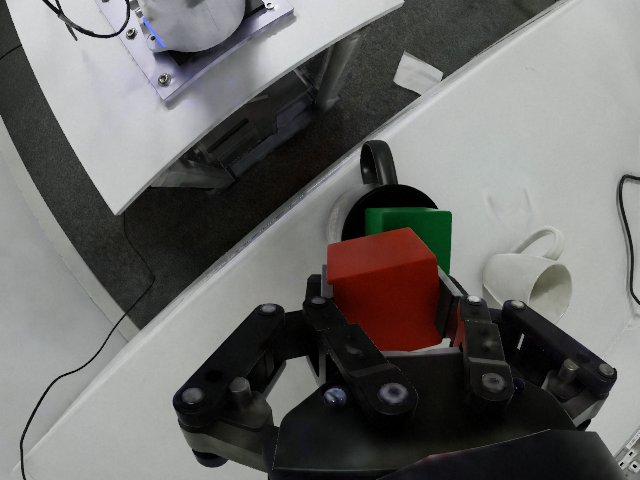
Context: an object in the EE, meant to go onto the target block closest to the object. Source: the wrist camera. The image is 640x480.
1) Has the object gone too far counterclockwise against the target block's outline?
Yes
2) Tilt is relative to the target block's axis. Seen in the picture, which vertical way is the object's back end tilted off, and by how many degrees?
Down, 9°
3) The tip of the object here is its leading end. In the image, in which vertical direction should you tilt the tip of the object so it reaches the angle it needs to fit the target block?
Down
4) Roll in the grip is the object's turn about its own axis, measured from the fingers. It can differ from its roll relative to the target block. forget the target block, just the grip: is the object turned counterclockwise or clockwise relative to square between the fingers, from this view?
counterclockwise
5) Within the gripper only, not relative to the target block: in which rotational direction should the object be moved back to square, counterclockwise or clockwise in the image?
Clockwise
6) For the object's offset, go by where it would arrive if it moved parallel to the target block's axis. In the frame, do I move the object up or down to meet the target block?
up
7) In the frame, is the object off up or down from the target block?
down
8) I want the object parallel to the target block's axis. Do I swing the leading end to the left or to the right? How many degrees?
Left, 7°
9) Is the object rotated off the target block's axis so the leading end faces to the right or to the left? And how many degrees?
Right, 7°
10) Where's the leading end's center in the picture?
x=375, y=272
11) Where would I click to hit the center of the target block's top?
x=418, y=249
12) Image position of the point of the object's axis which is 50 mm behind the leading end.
x=390, y=316
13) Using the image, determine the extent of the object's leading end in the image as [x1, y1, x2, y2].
[326, 226, 419, 314]
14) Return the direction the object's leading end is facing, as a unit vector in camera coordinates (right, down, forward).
[0.02, -0.31, 0.95]
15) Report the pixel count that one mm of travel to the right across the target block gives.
1.4
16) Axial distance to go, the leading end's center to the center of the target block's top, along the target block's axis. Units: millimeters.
10.5 mm
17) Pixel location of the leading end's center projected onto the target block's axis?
x=425, y=252
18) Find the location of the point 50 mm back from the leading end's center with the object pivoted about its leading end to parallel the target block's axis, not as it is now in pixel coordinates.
x=403, y=300
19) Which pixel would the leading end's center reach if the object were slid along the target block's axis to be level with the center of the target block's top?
x=371, y=268
